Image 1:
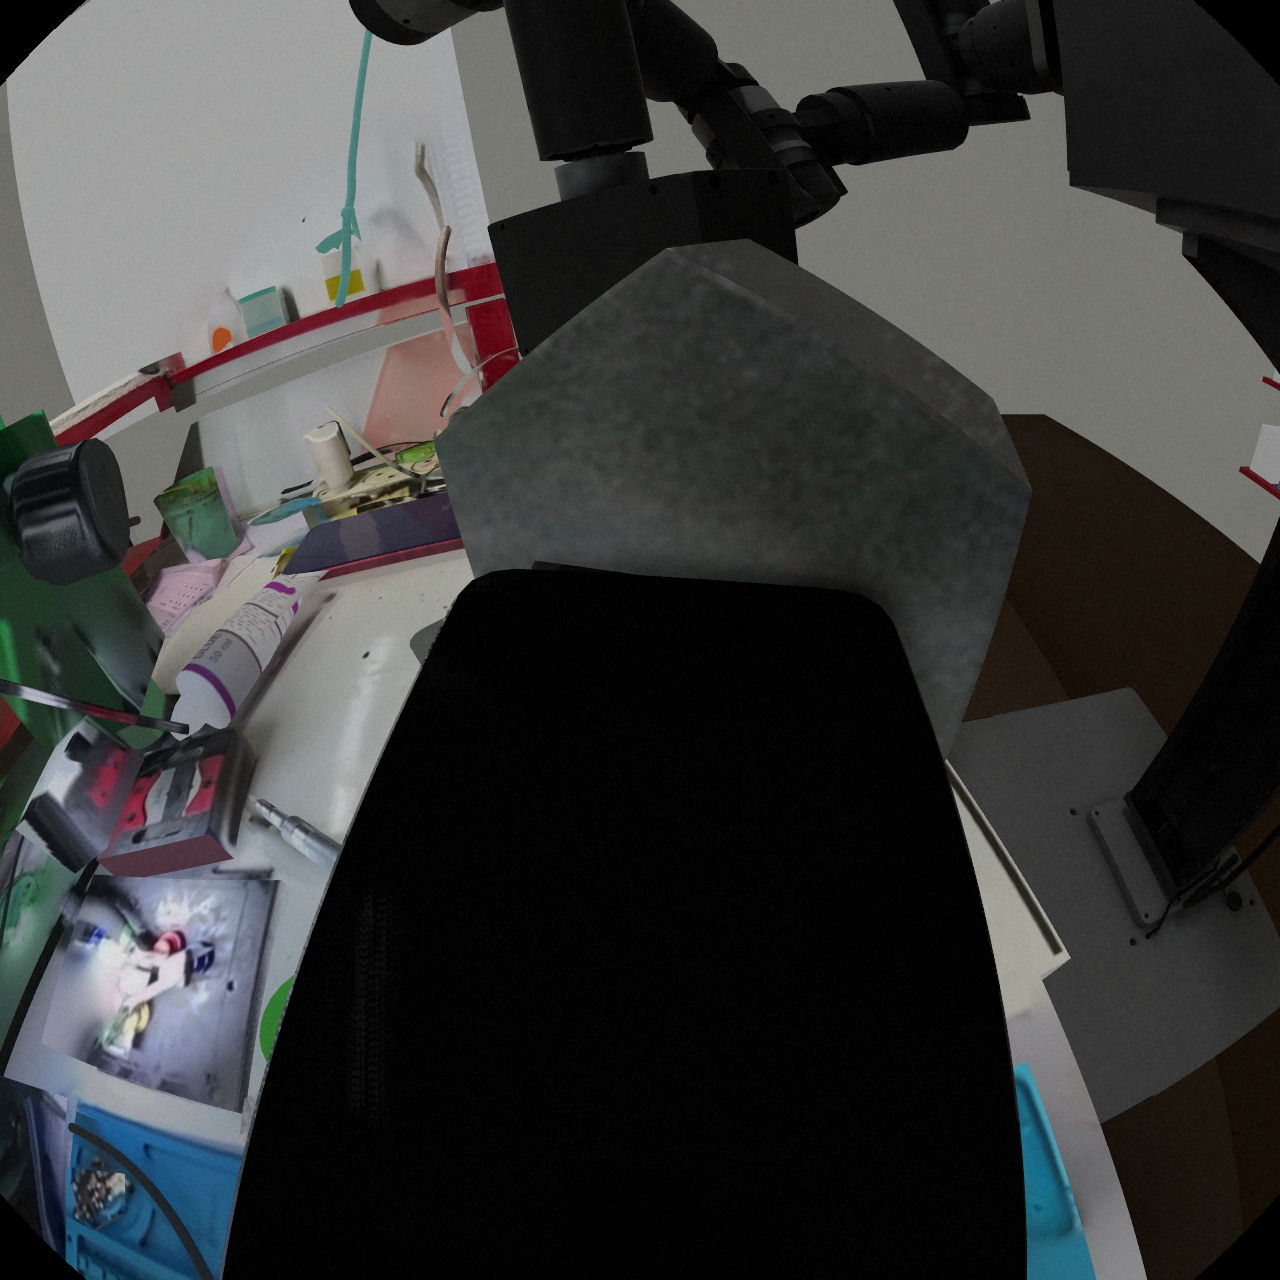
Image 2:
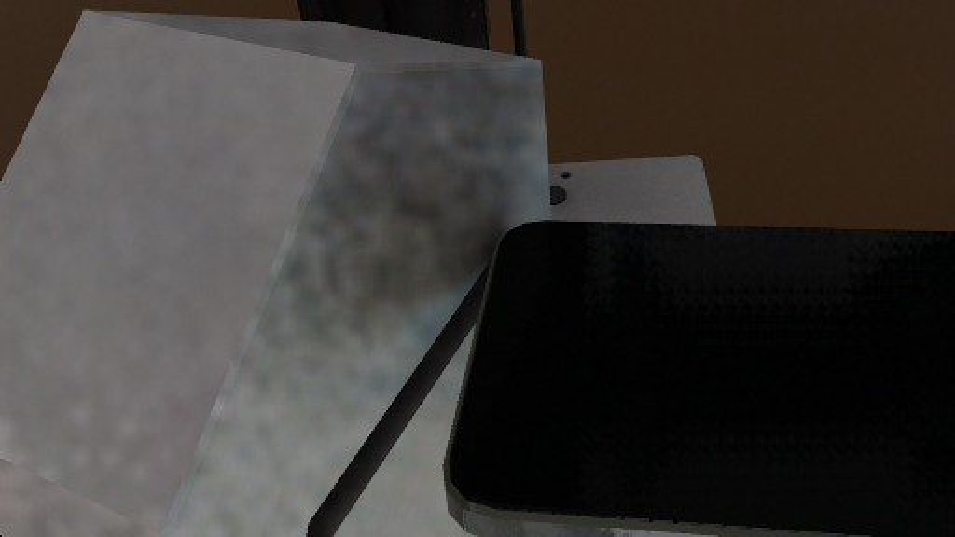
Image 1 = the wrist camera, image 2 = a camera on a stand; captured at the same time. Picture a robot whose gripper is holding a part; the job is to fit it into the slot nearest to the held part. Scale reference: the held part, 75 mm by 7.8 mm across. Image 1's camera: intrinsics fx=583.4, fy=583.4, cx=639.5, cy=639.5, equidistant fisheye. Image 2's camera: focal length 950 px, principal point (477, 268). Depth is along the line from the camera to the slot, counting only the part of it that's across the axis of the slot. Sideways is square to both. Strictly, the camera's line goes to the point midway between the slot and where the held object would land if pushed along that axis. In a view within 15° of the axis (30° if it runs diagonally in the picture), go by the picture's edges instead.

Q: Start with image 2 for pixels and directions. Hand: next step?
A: Tilt the part's rear end 15 deg toward the bottom of the picture and 12 deg nearer to the camera, pivoting on its leading end. Twist it 8 deg anticlockwise, as seen from its rear end. Shift the part 0.68 cm toward the bottom of the picture and 0.80 cm further from the camera. Then slide it straight in.
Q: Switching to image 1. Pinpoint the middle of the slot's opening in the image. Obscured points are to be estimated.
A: (695, 603)
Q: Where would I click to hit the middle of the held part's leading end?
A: (677, 590)
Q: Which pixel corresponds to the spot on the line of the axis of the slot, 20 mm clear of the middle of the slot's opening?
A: (658, 668)
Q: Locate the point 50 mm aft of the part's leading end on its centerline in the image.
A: (663, 849)
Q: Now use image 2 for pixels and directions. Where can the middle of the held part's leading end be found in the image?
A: (473, 351)
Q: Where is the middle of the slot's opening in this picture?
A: (426, 375)
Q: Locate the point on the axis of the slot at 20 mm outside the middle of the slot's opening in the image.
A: (523, 408)
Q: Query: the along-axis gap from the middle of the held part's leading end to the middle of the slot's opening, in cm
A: 1.06 cm
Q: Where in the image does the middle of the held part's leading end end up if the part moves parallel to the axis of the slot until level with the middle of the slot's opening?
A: (420, 334)
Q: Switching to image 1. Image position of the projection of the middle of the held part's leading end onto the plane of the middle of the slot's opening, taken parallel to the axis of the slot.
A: (697, 559)
